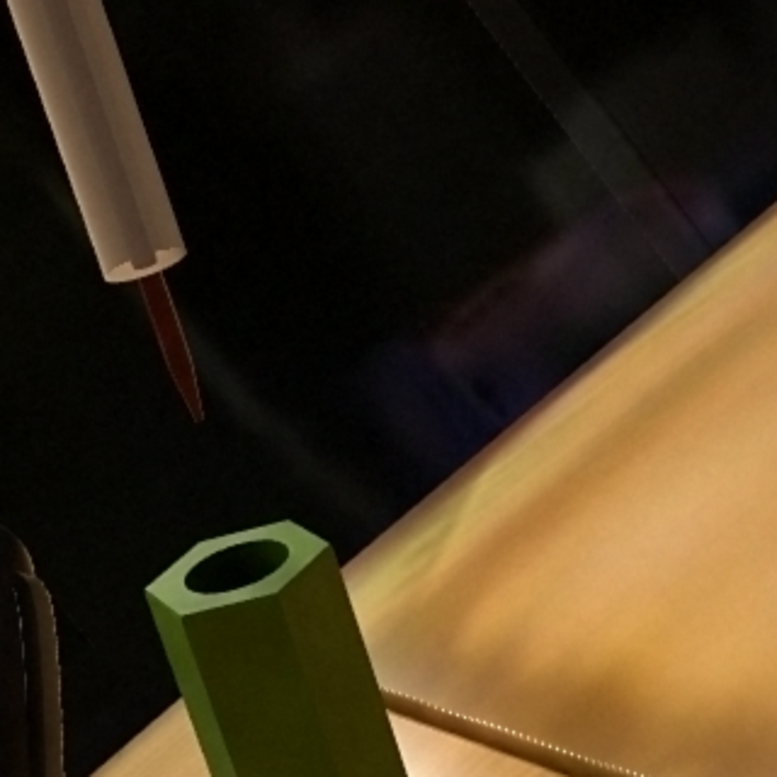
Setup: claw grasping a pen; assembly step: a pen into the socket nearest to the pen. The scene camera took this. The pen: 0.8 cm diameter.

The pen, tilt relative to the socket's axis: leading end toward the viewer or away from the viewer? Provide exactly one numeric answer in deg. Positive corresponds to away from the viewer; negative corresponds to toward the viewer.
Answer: -1
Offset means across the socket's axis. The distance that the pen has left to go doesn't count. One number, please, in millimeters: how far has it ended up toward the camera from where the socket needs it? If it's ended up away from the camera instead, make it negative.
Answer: -3.2 mm
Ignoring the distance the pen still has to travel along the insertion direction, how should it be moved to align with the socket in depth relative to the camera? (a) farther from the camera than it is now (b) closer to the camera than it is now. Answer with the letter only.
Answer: b
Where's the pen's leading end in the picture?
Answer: (199, 420)
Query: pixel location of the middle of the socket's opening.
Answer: (236, 566)
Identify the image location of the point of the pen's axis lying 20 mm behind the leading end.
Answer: (132, 225)
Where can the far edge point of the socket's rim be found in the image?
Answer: (229, 546)
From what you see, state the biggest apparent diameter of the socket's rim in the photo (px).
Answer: 110 px
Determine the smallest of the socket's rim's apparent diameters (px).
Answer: 43 px
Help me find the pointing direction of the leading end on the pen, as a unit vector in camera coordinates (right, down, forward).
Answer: [0.31, 0.91, 0.28]
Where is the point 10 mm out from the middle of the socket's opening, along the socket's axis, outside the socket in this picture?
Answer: (204, 473)
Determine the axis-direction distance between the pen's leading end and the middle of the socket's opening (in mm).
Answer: 14.1 mm
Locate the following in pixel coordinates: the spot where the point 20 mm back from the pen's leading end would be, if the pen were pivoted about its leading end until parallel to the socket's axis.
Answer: (132, 225)
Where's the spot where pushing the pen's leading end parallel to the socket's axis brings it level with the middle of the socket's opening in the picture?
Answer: (244, 550)
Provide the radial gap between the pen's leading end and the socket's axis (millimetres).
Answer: 3.4 mm
